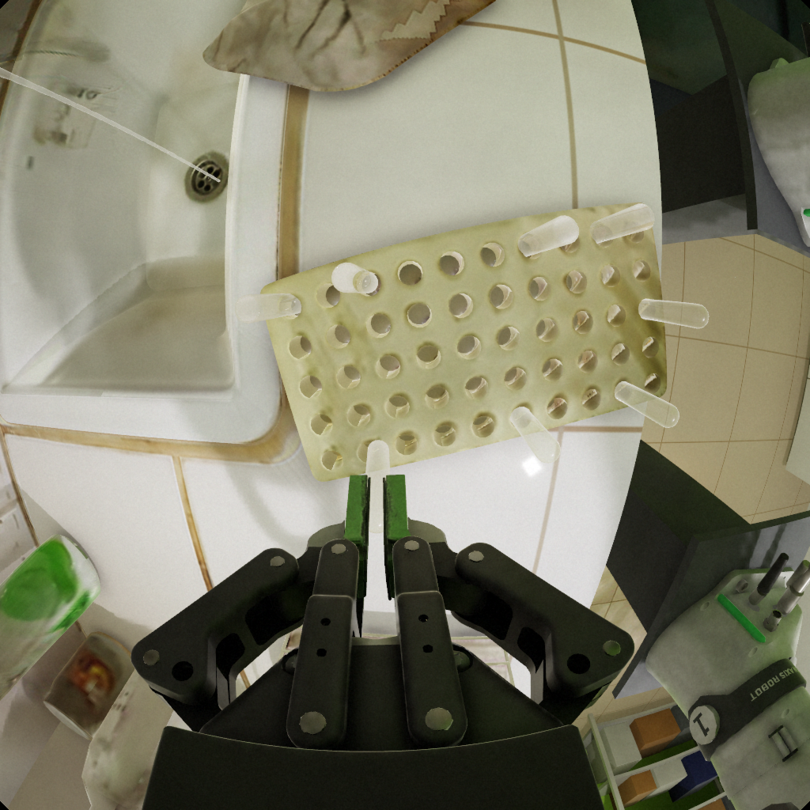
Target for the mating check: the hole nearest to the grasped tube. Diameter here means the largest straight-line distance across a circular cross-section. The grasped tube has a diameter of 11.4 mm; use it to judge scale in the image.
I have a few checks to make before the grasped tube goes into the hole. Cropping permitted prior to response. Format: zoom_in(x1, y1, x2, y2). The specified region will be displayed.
zoom_in(330, 400, 430, 500)
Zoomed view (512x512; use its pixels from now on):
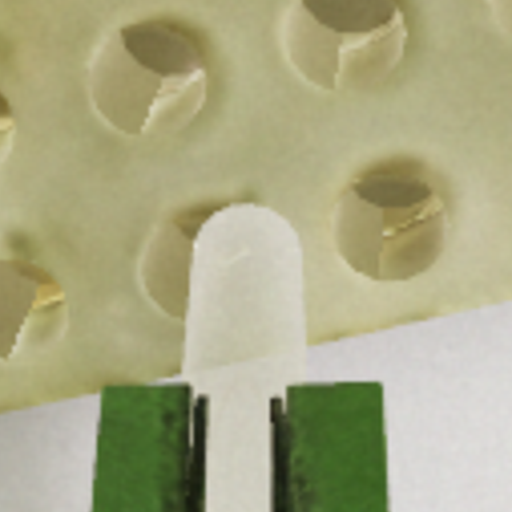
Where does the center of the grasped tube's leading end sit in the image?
(247,253)
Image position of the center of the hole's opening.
(197,270)
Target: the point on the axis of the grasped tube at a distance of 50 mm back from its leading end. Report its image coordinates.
(241,497)
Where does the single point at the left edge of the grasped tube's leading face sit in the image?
(193,241)
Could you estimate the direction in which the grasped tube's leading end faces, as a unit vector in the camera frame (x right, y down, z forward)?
[-0.05, -0.29, 0.96]
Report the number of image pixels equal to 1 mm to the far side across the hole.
8.6
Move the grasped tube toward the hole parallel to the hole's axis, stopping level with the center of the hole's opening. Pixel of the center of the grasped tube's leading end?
(249,241)
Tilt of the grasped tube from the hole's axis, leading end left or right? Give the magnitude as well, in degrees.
left, 4°
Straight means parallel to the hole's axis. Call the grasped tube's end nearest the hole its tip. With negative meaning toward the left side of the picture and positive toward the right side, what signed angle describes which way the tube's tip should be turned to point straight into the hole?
+4°
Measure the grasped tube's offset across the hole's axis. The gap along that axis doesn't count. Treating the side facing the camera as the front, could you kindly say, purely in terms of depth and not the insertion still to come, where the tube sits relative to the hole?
In front of it
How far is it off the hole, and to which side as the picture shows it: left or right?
4.6 mm to the right
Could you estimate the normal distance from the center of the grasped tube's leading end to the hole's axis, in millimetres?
6.6 mm
